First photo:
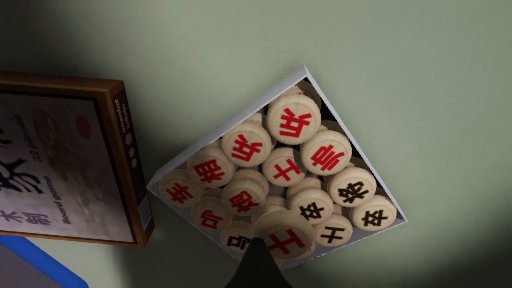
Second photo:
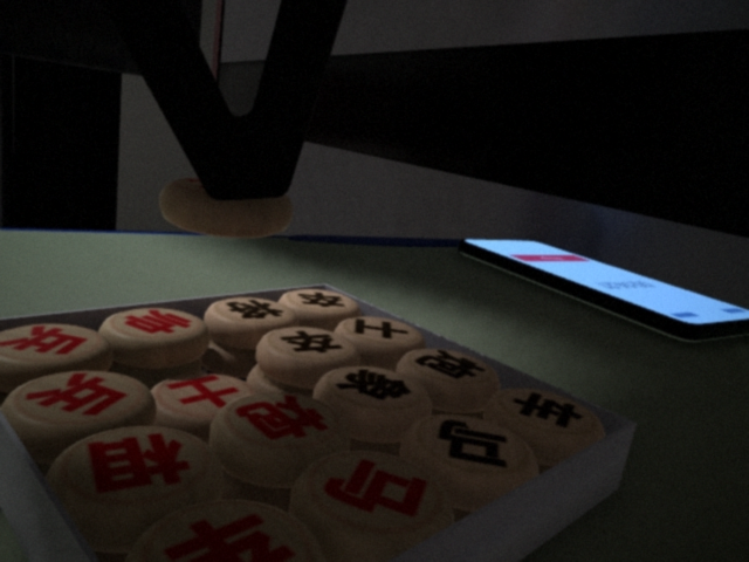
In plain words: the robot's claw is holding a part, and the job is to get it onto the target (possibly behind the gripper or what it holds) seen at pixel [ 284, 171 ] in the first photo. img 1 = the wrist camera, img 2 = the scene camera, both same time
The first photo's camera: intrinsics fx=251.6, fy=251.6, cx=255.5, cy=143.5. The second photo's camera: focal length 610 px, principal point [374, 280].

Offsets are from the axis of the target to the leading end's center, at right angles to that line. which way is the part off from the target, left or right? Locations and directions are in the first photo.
left

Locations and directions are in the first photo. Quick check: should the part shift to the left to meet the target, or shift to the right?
It should shift to the right.

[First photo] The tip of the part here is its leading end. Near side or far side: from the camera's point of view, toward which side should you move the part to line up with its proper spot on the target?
Near side
